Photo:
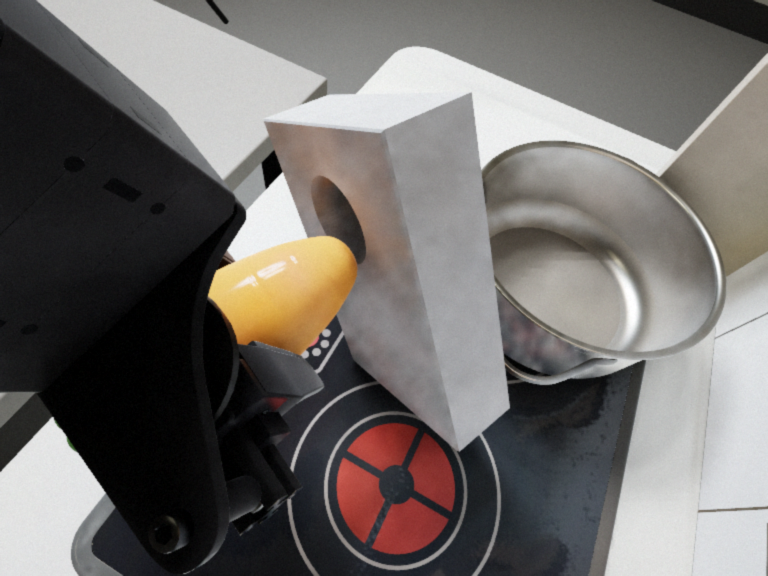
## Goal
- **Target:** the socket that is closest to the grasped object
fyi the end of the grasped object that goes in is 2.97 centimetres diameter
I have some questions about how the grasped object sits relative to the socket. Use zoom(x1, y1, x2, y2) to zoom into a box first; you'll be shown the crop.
zoom(180, 100, 500, 420)
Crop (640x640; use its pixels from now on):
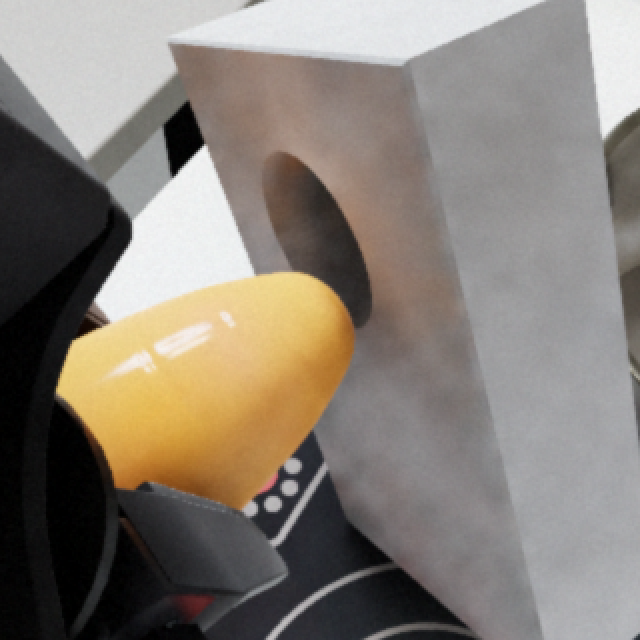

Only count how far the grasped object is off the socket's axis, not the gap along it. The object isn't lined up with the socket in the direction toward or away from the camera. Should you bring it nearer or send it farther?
Farther

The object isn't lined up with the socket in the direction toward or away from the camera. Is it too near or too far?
Too near

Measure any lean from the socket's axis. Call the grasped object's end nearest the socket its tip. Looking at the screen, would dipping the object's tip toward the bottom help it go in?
Yes

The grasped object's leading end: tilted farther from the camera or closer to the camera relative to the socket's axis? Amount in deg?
10° closer

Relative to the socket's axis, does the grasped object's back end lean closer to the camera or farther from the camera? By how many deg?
10° farther
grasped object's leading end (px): (340, 302)
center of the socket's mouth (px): (314, 243)
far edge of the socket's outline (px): (287, 260)
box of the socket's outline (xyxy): [262, 151, 371, 328]
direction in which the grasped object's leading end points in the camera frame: [0.79, -0.58, 0.20]
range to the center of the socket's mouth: 14.1 cm
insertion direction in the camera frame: [0.79, -0.48, 0.39]
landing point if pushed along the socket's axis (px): (355, 293)
